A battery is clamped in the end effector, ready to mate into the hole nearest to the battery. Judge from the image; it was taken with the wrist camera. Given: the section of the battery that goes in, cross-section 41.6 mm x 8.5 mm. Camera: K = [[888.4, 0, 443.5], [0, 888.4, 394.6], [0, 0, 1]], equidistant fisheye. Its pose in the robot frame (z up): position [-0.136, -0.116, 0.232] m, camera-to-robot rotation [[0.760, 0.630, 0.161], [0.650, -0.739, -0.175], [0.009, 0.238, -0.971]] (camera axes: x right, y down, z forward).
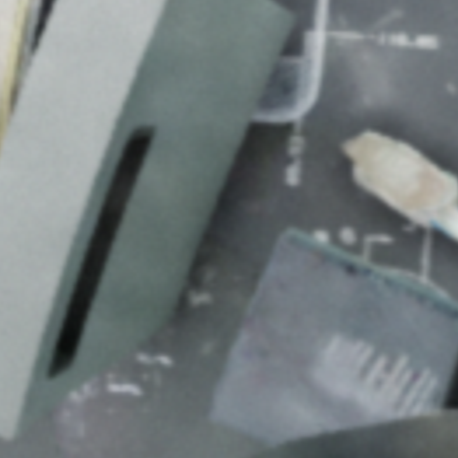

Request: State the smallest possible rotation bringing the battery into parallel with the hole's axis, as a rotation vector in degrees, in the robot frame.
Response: [0, -1, 0]
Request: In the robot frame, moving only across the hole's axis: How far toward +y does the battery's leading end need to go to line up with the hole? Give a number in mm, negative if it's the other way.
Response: 5
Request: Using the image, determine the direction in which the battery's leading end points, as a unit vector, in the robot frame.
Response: [-0.96, -0.27, 0.01]
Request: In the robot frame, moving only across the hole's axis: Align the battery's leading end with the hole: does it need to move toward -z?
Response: no
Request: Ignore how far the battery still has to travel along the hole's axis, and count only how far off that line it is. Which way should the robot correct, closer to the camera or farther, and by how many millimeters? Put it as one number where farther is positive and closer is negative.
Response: -19 mm
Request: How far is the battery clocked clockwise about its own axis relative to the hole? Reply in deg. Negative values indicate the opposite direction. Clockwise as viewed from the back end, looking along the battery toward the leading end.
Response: -2
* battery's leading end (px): (241, 323)
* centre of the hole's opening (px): (97, 255)
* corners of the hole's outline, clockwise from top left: (128, 137), (152, 136), (73, 357), (47, 374)
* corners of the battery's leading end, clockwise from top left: (276, 230), (285, 224), (212, 405), (201, 419)
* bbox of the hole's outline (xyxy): [47, 136, 152, 374]
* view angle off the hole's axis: 72°
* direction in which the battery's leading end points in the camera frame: [-0.91, -0.41, -0.12]
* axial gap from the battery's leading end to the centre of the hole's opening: 27 mm
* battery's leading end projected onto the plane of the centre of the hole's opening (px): (122, 268)
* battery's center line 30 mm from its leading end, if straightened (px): (380, 386)
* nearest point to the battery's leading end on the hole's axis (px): (229, 315)
